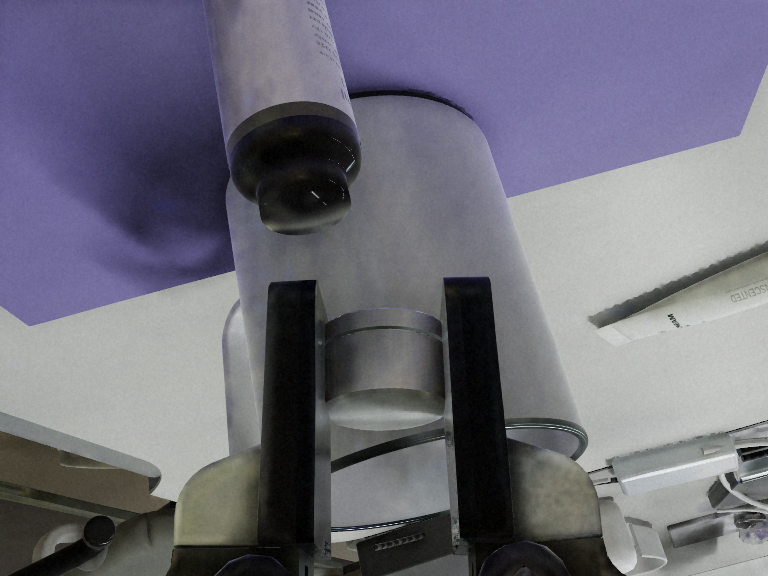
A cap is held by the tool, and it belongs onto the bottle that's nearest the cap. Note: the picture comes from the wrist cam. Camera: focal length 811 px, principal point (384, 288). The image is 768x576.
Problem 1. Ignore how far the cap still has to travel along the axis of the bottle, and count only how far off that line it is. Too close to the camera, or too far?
Too far.
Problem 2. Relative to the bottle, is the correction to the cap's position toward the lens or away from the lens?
Toward the lens
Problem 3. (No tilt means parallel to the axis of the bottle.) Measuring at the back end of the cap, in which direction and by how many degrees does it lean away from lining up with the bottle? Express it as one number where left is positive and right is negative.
+10.2°
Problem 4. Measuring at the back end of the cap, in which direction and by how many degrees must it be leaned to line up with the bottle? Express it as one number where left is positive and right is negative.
-10.2°
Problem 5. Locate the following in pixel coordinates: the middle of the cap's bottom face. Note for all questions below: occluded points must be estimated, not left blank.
(382, 334)
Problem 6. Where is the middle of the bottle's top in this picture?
(306, 210)
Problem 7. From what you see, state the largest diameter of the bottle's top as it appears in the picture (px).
92
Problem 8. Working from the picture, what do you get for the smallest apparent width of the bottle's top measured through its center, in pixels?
51
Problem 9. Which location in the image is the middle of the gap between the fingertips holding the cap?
(380, 304)
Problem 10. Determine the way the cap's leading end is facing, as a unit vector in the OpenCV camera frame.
[-0.03, -0.89, 0.46]
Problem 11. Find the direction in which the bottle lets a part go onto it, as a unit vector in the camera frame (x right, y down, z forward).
[-0.21, -0.86, 0.46]
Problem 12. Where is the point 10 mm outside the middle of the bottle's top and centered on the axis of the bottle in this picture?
(315, 258)
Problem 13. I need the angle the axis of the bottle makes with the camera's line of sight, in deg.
56.3
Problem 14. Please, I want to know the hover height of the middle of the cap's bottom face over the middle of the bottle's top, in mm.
24
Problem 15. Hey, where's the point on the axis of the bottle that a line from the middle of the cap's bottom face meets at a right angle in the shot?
(330, 333)
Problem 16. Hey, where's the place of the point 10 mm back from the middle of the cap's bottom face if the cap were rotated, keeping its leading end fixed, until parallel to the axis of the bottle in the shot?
(395, 390)
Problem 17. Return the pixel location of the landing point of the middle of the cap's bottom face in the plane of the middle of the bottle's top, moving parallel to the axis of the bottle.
(355, 215)
